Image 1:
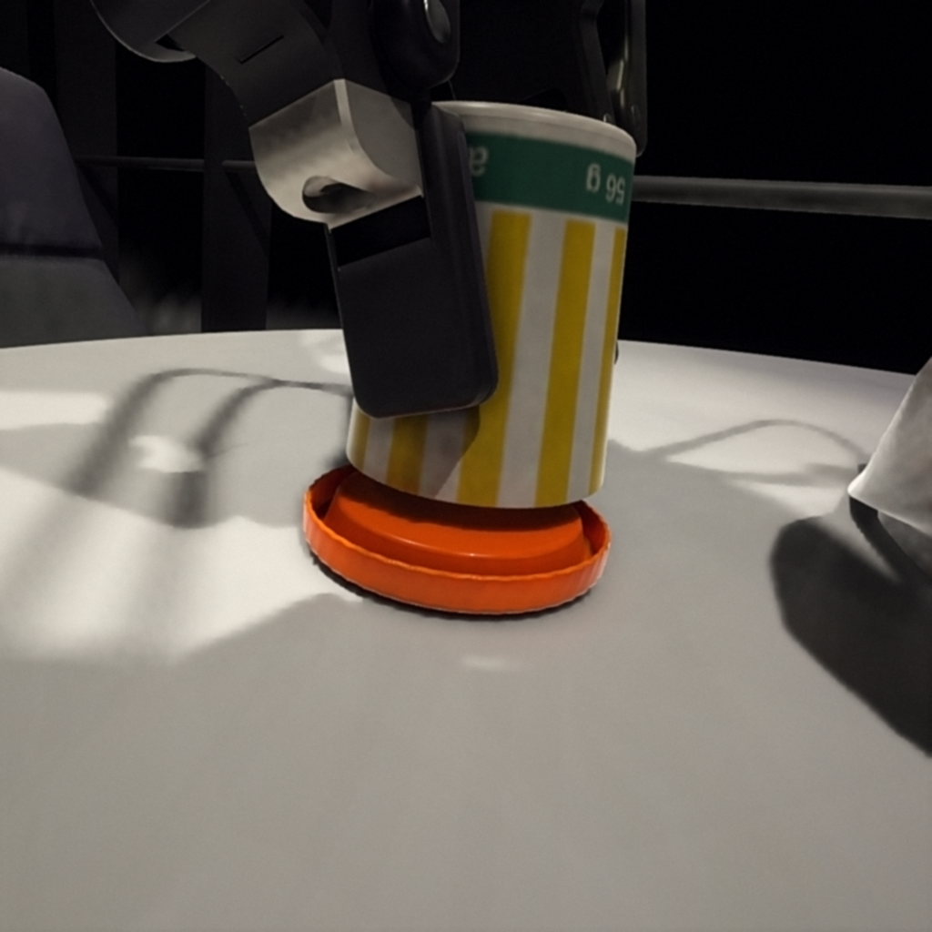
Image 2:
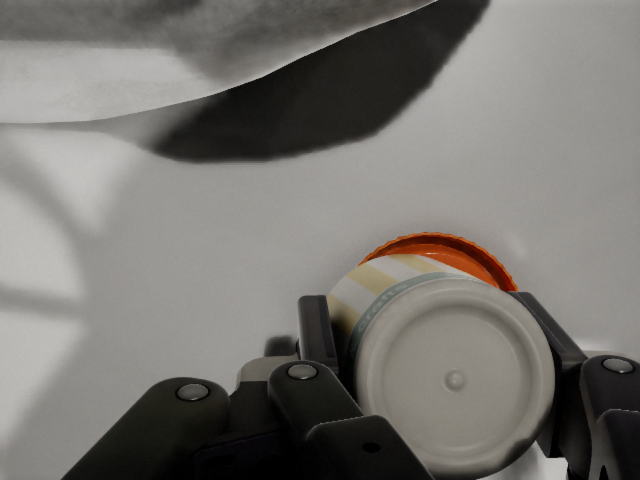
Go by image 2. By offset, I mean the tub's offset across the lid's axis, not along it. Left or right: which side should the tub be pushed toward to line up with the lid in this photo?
right

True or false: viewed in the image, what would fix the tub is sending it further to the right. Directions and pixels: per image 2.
True

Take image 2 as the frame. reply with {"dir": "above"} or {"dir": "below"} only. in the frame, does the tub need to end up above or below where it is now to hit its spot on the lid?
{"dir": "above"}

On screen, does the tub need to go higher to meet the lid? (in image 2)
Yes

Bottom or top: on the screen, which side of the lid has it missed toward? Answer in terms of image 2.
bottom
